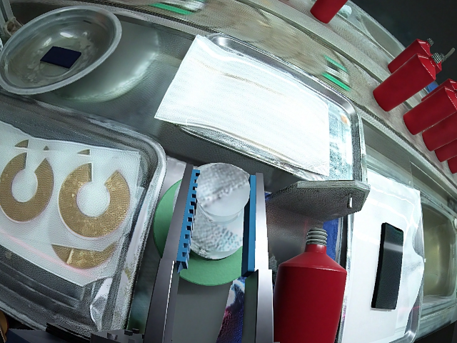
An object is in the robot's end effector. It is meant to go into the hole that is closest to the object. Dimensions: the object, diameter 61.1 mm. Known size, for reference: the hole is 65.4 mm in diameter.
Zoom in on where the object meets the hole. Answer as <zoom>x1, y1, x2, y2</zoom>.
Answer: <zoom>130, 100, 320, 290</zoom>
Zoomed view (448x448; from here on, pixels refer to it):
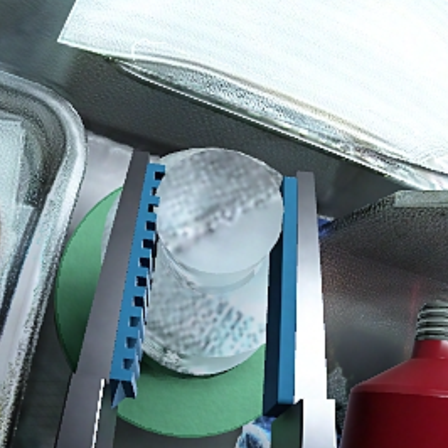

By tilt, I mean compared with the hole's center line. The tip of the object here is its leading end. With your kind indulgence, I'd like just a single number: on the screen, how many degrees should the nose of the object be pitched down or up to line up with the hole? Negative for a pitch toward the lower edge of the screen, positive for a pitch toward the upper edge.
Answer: +8°

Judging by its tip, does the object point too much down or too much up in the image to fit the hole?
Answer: down

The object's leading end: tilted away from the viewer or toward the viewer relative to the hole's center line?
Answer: away
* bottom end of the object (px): (199, 297)
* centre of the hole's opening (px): (193, 300)
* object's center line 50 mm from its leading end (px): (205, 271)
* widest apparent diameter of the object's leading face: 154 px
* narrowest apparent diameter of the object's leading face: 149 px
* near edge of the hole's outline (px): (121, 331)
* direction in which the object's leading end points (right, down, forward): [-0.09, 0.39, 0.91]
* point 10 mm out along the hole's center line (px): (200, 298)
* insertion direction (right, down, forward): [-0.32, 0.34, 0.88]
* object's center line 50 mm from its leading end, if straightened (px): (242, 278)
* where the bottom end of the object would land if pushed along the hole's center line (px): (193, 300)
